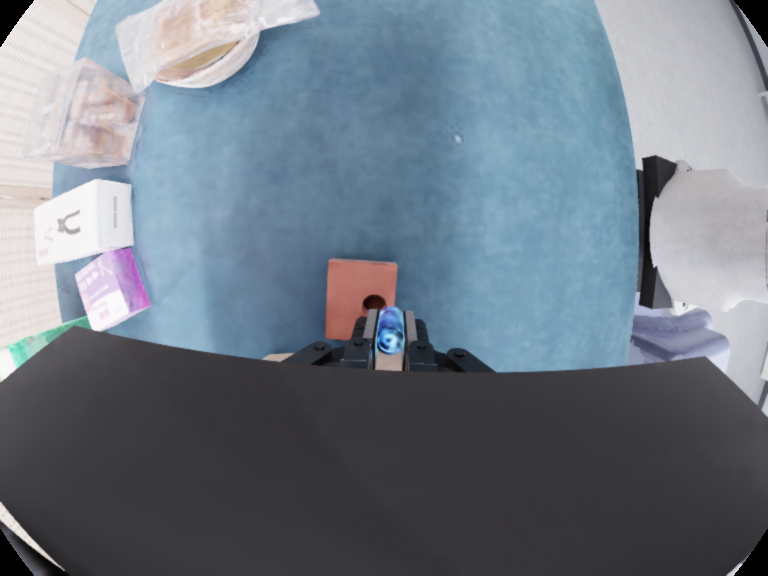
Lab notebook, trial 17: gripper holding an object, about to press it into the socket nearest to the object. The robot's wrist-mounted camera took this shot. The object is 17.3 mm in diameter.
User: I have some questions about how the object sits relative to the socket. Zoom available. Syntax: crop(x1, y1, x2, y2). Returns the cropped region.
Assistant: crop(340, 270, 440, 370)
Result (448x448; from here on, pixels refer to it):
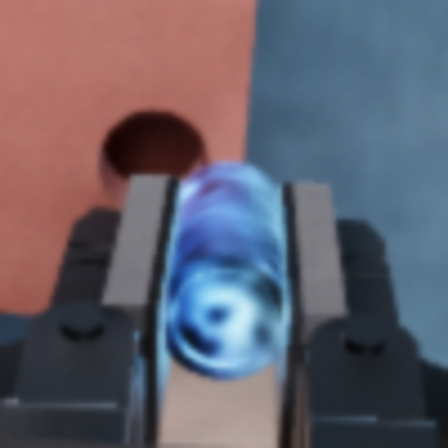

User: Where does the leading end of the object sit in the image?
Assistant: (228, 215)

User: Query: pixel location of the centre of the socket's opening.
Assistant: (153, 164)

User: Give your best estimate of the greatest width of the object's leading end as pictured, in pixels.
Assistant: 116 px

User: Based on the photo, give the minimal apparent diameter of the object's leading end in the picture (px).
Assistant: 108 px

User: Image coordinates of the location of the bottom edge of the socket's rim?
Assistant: (153, 217)

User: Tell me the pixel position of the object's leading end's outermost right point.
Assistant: (286, 216)

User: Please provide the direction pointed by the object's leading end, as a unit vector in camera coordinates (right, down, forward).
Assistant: [0.04, -0.25, 0.97]

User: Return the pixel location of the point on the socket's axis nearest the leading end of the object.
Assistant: (155, 201)

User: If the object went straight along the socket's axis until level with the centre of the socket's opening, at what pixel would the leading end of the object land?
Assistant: (219, 177)

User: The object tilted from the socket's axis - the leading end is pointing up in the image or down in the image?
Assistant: Up

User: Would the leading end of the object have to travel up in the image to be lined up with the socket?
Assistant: Yes

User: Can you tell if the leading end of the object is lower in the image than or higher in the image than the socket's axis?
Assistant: Lower

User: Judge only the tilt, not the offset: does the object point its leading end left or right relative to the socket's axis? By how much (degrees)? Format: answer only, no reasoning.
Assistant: Right, 4°
